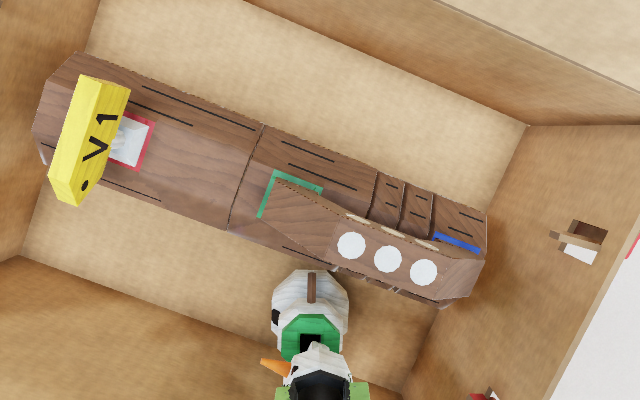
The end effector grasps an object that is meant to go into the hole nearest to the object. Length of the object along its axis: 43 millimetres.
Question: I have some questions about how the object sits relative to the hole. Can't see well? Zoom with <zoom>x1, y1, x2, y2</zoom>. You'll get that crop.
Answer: <zoom>270, 300, 370, 400</zoom>
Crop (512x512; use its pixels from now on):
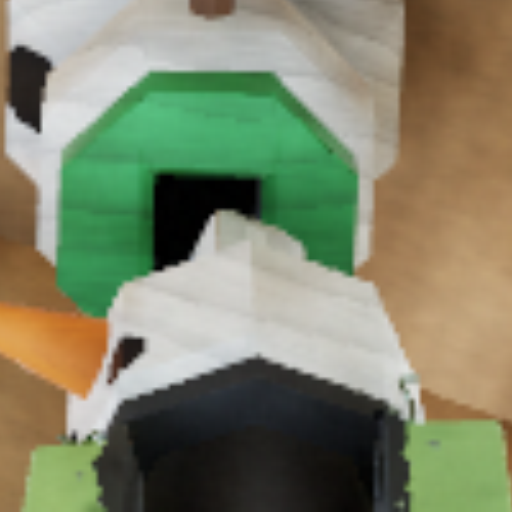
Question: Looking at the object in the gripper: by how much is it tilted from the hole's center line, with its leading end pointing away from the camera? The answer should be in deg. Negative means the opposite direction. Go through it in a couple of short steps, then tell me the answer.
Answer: If it were straight, the object would be seen about 28° from end-on
It's seen about 37° from end-on
Its back end leans 37 - 28 = 9° further from the camera, so its leading end points nearer to the camera
So: -9
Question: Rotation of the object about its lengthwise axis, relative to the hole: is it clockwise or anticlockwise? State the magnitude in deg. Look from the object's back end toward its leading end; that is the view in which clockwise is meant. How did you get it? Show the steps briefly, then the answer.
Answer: Across its leading end, its midline runs from (200,230) to (275,257)
Matched to the hole, that would run from (197,243) to (278,244)
So it's rolled about 22° clockwise
So: Clockwise, 22 deg
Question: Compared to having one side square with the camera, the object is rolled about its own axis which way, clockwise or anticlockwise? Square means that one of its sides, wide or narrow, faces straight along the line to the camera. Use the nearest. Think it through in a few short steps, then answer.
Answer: Across its leading end, its midline runs from (200,230) to (275,257)
Square to the camera, that would run from (197,246) to (278,242)
So it's rolled about 26° clockwise
So: Clockwise
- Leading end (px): (238,244)
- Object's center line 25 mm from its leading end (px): (248,465)
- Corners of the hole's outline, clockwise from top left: (147,173), (271,176), (266,291), (143,289)
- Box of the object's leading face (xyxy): [184, 198, 292, 289]
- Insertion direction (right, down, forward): [-0.03, -0.16, 0.99]
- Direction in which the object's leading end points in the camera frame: [-0.04, -0.31, 0.95]
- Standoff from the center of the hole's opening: 3.6 mm
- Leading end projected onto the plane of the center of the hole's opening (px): (237,222)
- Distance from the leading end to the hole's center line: 2.6 mm
